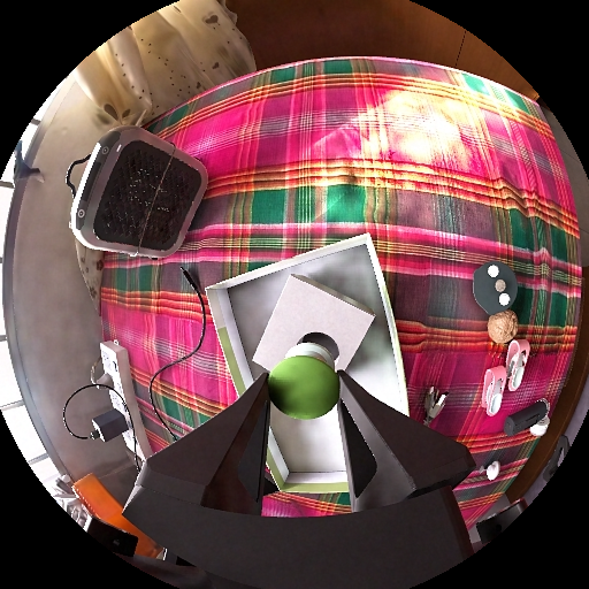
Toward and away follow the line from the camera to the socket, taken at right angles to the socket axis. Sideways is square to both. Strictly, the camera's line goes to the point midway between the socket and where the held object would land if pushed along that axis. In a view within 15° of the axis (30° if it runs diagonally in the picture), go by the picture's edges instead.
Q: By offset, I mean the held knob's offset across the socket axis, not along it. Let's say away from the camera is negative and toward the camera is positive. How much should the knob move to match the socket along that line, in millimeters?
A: -2.4 mm
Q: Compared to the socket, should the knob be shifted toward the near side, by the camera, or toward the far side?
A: Toward the far side, 2.4 mm.
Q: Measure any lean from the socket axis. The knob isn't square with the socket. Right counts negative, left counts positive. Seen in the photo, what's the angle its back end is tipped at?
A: -7°
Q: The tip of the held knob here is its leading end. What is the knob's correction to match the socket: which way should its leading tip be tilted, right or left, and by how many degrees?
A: Right, 7 degrees
